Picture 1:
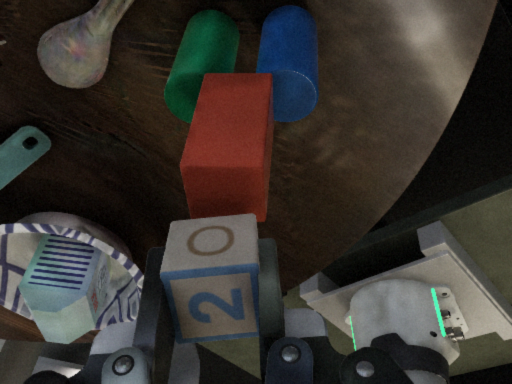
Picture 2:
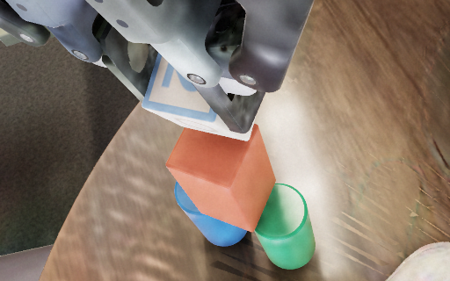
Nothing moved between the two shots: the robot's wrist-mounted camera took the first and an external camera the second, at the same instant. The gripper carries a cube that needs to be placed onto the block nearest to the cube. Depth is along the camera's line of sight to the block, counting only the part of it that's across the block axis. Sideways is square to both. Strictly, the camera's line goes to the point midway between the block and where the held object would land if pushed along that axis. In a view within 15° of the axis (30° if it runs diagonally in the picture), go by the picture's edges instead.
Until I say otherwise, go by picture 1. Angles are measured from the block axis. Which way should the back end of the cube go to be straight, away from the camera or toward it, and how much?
Away from the camera, 18 degrees.

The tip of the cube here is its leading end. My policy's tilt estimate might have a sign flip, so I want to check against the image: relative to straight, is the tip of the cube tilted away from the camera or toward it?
The tip is tilted away from the camera.

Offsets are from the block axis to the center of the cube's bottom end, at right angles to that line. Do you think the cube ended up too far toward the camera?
No

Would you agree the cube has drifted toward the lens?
No

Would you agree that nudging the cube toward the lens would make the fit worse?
No

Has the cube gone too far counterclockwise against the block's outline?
Yes

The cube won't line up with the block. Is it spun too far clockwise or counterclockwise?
It's spun 3° too far counterclockwise.

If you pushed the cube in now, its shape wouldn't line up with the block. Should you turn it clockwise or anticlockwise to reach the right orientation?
Turn it clockwise.

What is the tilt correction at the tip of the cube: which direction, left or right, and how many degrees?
Right, 4°

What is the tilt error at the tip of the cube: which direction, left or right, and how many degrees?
Left, 4°

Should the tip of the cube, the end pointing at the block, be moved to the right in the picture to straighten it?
Yes
